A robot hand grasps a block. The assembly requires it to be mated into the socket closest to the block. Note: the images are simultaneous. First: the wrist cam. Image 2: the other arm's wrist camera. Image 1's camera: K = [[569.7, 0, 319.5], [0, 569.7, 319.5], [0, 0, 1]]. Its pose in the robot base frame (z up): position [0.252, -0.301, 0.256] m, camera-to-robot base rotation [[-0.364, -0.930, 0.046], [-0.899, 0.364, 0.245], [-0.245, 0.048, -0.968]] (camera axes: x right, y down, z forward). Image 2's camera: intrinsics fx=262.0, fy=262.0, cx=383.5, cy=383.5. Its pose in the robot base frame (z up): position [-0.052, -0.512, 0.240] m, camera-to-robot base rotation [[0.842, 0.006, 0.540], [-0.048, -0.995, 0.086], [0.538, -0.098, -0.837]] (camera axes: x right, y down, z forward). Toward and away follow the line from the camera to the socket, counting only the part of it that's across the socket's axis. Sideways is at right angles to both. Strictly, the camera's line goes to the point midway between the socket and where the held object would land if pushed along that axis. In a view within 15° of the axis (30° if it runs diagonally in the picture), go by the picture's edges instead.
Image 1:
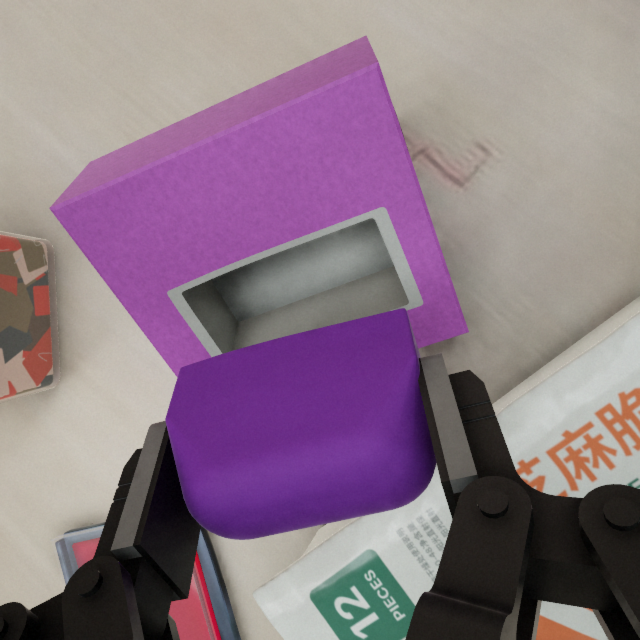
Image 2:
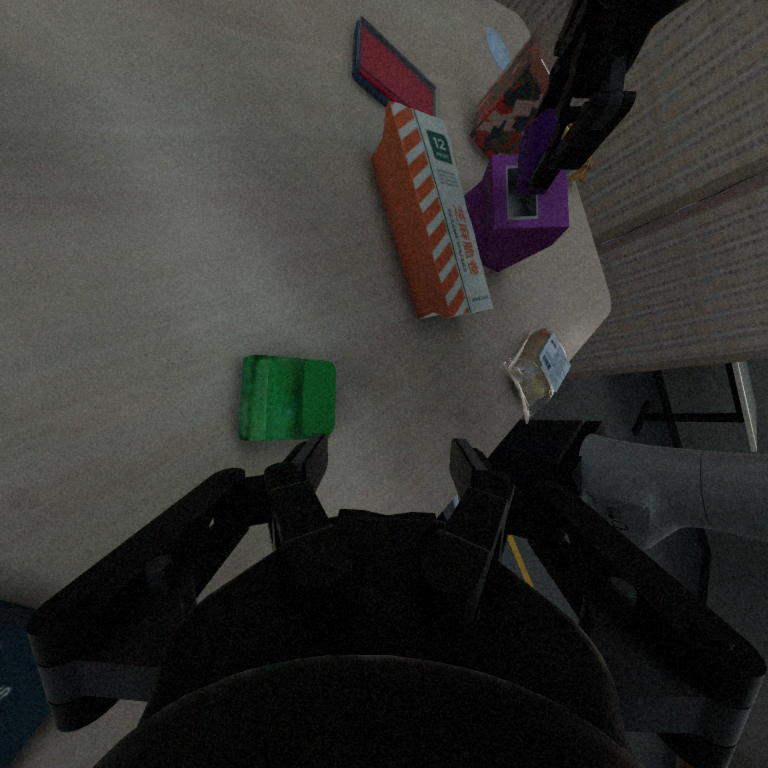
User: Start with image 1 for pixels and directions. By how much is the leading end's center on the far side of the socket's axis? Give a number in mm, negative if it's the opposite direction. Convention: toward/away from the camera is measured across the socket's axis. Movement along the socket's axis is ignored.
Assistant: 3.6
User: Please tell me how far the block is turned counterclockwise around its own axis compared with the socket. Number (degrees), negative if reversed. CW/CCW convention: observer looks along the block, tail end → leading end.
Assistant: -5
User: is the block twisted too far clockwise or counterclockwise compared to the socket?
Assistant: clockwise
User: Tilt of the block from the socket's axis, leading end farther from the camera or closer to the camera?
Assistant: Closer
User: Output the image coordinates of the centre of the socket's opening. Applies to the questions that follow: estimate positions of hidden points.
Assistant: (295, 297)
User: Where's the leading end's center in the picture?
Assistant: (306, 376)
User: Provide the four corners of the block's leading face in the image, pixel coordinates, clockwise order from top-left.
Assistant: (177, 362), (406, 303), (429, 388), (224, 436)
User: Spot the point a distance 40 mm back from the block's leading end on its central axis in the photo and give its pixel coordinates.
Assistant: (306, 501)
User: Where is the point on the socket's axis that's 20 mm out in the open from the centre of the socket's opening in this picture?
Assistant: (294, 335)
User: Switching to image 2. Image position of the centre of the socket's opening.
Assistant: (522, 191)
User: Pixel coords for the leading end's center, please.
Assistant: (531, 169)
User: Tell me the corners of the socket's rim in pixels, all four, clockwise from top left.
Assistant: (507, 168), (534, 167), (536, 215), (509, 216)
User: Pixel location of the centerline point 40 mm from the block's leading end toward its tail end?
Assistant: (551, 132)
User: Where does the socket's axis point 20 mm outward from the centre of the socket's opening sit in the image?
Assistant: (530, 178)
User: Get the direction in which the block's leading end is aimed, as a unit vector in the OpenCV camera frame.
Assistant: [0.08, 0.09, 0.99]
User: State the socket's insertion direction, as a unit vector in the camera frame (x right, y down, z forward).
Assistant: [0.06, 0.08, 0.99]
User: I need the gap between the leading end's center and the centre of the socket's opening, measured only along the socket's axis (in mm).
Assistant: 33.6 mm
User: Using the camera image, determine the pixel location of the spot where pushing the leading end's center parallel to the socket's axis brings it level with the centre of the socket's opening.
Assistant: (518, 193)
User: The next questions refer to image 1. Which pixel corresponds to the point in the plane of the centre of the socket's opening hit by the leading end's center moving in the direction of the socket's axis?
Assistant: (307, 306)
